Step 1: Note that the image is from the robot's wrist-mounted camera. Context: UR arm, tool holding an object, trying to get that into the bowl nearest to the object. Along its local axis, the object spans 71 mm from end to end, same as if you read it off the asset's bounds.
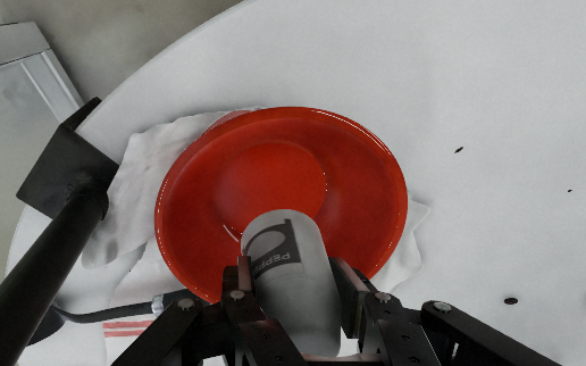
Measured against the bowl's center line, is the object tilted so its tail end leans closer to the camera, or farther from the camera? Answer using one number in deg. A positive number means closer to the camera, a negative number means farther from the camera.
1

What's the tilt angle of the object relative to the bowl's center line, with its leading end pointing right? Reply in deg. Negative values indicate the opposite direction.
-1

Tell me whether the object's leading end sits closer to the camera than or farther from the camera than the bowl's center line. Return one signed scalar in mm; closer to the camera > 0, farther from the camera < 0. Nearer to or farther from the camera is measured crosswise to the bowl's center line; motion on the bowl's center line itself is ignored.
16.2

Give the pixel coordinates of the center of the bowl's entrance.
(278,234)

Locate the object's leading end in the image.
(280,243)

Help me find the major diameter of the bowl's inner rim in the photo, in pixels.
237 px

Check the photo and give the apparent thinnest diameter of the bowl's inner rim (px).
192 px

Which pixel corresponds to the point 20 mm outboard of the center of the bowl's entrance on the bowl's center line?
(282,253)

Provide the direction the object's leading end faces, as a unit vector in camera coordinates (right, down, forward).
[0.00, -0.55, 0.84]

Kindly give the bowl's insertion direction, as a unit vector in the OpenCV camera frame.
[0.00, -0.56, 0.83]

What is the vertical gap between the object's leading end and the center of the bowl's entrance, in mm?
30.2 mm

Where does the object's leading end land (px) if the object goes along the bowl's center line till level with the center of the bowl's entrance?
(274,213)

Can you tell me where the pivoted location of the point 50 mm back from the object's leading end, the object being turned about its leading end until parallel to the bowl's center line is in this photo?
(294,313)

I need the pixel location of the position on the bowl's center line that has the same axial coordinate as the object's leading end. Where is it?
(284,264)
